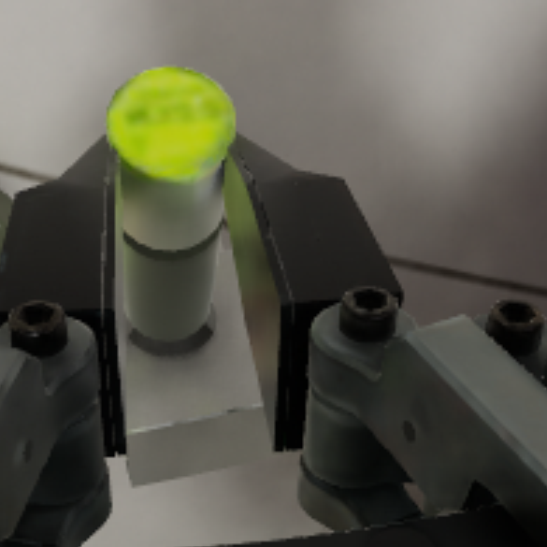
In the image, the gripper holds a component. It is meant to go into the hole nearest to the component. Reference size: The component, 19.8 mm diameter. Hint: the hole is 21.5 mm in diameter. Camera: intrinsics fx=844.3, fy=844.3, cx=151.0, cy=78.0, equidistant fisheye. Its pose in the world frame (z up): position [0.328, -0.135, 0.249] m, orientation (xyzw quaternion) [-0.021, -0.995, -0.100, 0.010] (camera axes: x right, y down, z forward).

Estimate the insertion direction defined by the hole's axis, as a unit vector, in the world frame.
[-0.02, 0.90, -0.43]

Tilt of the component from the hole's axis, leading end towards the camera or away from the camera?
Away

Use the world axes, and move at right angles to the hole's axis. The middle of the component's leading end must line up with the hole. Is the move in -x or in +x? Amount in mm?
-x, 0.3 mm

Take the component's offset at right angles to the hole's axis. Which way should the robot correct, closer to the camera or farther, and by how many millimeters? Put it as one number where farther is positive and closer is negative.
-1.6 mm

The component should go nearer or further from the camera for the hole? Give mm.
Nearer, 1.6 mm.

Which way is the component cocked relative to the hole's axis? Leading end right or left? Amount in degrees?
Left, 1 degree

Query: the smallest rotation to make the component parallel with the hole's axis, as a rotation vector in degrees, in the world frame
[17, 1, 1]

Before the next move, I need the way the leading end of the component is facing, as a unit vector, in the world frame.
[0.00, 0.74, -0.67]
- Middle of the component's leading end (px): (167, 303)
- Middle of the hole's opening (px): (169, 319)
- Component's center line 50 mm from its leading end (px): (169, 202)
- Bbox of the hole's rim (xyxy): [122, 282, 216, 357]
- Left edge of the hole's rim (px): (122, 321)
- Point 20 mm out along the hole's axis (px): (167, 263)
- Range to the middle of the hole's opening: 19.7 cm
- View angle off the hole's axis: 37 degrees
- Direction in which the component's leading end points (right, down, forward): [0.01, 0.59, 0.81]
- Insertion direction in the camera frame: [0.04, 0.80, 0.60]
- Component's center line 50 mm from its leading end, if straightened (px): (159, 139)
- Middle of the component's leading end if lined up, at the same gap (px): (169, 308)
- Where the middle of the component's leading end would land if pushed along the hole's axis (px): (168, 313)
